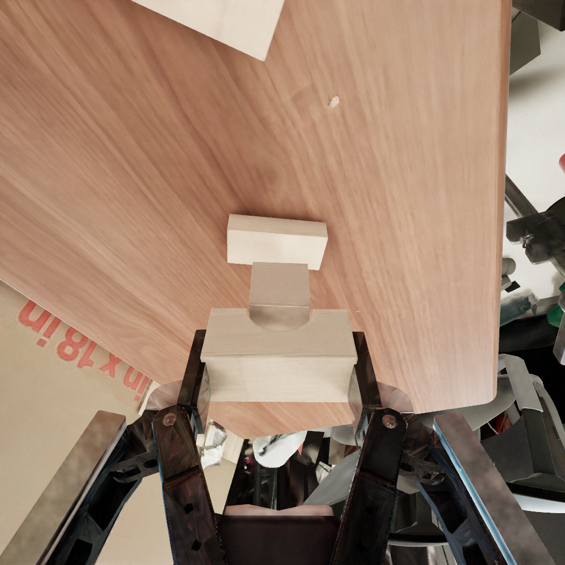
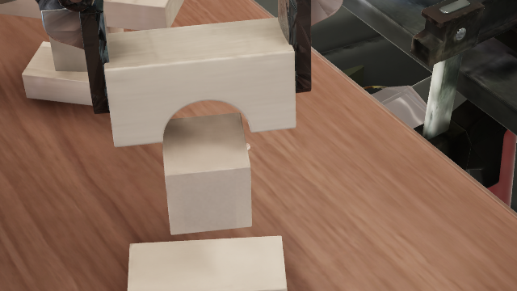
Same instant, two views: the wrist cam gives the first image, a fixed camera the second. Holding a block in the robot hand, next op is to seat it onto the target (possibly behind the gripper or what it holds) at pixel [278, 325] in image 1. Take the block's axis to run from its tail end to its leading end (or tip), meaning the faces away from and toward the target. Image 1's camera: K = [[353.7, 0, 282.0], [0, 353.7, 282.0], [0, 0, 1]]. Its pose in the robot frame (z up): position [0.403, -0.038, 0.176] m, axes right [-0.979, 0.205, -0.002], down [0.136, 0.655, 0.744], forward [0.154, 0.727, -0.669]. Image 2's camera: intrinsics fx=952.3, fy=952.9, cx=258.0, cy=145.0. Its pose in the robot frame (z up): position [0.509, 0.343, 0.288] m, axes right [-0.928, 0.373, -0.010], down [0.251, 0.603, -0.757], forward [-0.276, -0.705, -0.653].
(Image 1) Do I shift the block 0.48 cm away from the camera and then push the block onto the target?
No. Swing the block's tail end 10.8° away from the camera, pivoting on its leading end. Then make that move, and guide it straight on.

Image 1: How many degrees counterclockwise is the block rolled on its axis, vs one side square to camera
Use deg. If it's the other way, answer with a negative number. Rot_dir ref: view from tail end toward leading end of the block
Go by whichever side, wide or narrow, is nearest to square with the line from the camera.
-0.4

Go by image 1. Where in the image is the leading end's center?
[279, 330]

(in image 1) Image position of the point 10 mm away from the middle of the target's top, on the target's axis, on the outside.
[278, 342]

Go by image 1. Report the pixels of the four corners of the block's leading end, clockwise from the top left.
[211, 307], [347, 308], [339, 352], [217, 351]

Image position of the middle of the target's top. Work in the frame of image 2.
[203, 141]

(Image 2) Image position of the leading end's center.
[202, 118]

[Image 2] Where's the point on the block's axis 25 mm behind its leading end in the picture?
[197, 51]

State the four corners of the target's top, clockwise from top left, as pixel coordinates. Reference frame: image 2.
[158, 118], [241, 110], [251, 166], [163, 175]

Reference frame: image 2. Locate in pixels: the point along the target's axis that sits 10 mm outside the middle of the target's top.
[202, 119]

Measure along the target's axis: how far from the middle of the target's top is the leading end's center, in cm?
0.67 cm

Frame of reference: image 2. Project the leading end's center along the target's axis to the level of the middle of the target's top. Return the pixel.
[203, 133]

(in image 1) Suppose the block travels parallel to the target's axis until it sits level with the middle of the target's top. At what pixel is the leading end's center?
[279, 319]

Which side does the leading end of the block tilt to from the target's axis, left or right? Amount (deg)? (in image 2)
Right, 0.6°
